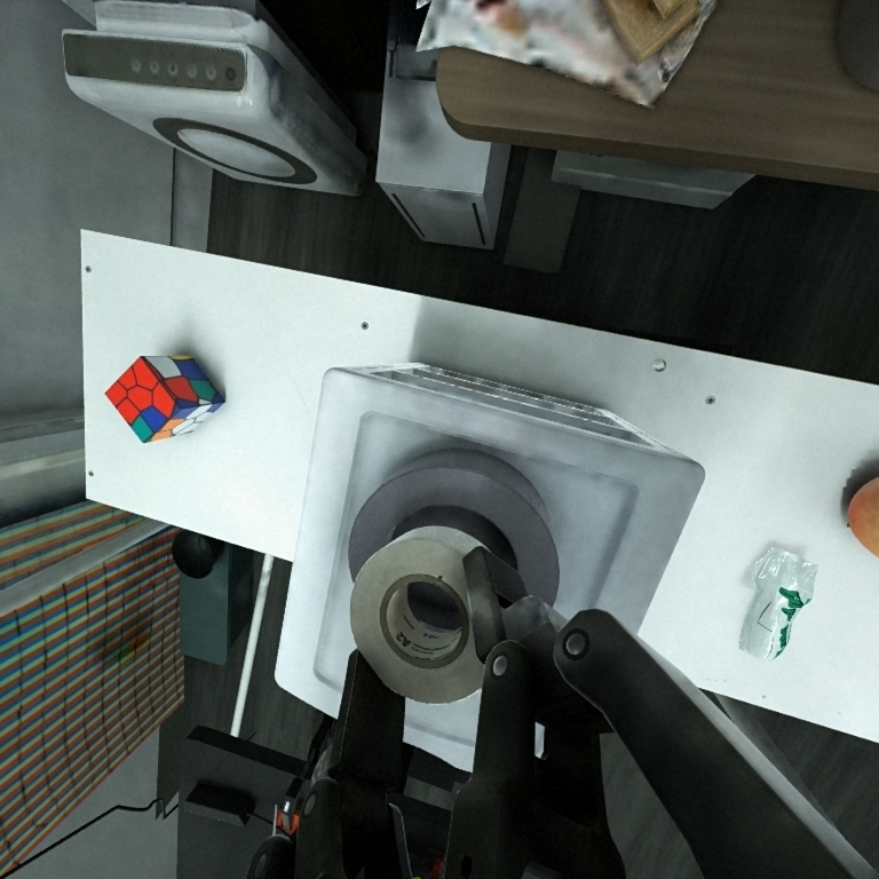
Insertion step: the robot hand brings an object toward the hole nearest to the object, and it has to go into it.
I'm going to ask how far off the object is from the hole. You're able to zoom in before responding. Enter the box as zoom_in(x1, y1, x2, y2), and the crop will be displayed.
zoom_in(280, 430, 600, 750)
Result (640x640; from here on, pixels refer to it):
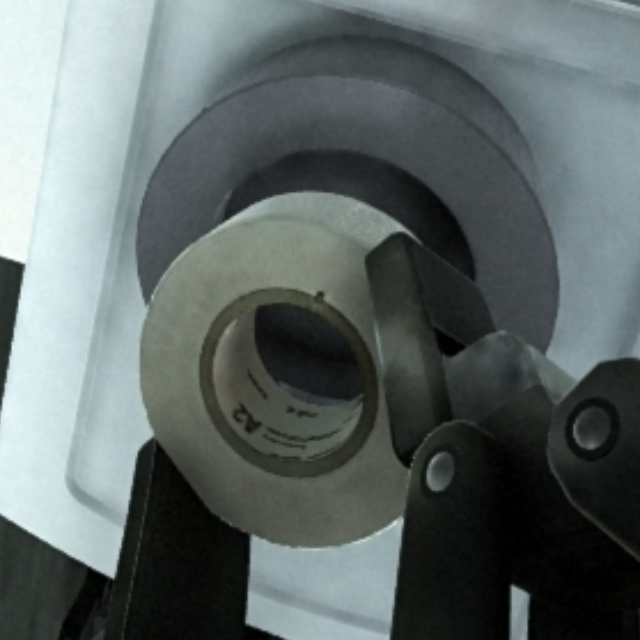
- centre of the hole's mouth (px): (336, 278)
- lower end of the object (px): (318, 335)
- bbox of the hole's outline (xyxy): [205, 148, 477, 400]
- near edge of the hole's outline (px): (375, 156)
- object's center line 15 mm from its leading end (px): (294, 369)
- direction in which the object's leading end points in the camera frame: [0.27, 0.00, 0.96]
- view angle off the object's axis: 26.7°
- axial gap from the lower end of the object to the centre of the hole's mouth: 18.9 mm
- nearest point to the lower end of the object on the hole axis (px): (319, 331)
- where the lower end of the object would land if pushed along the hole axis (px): (335, 282)
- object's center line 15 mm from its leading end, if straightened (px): (302, 387)
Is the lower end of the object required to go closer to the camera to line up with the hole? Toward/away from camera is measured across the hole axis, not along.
yes
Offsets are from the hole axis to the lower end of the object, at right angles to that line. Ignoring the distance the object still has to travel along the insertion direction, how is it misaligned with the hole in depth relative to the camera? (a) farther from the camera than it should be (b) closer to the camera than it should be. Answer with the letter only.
a
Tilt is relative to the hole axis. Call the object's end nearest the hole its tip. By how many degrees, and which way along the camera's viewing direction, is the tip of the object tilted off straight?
10.1° away from the camera
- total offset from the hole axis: 0.9 mm
